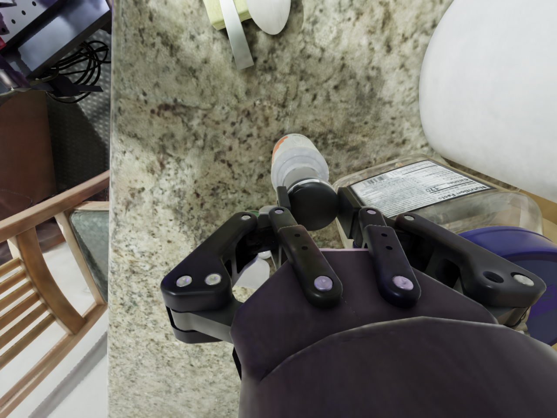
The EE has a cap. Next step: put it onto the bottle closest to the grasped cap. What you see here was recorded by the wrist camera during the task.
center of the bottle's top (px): (302, 186)
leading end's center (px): (309, 200)
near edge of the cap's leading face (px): (302, 177)
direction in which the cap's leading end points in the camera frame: [-0.01, -0.52, 0.85]
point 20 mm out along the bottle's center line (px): (305, 196)
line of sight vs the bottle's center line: 21.8°
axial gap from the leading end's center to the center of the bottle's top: 5.1 mm
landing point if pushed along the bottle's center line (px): (308, 197)
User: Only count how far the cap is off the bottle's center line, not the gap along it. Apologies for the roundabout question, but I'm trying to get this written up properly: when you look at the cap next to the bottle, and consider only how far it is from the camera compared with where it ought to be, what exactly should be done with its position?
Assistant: Move it closer to the camera
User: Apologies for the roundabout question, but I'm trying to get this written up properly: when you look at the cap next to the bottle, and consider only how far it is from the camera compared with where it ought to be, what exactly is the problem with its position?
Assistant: It's too far from the camera
